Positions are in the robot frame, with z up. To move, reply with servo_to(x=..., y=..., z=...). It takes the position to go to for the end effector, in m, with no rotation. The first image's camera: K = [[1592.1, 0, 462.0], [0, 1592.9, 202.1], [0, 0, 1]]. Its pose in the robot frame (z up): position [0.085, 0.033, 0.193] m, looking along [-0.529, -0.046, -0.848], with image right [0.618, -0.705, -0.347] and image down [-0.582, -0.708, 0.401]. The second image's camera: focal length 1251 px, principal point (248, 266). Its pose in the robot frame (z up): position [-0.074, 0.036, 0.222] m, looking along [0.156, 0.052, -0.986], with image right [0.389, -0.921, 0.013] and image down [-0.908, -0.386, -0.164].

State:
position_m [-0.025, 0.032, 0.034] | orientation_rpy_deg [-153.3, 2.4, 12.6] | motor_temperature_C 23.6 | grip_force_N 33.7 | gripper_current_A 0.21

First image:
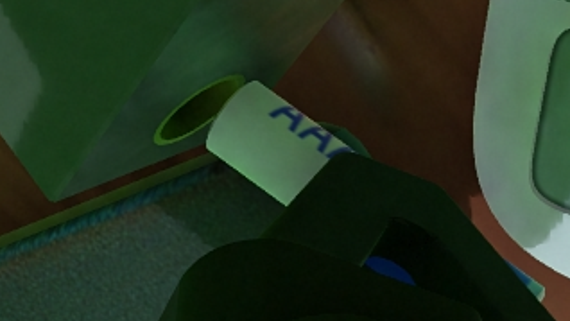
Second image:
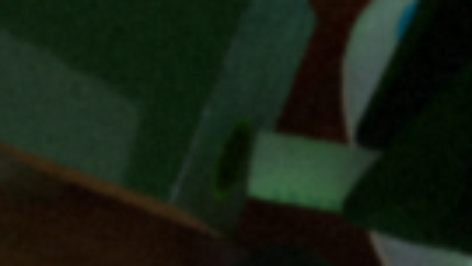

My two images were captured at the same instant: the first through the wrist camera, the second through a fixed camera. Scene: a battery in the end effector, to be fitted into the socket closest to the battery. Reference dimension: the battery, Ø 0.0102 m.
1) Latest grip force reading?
33.7 N
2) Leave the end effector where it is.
servo_to(x=-0.025, y=0.032, z=0.034)
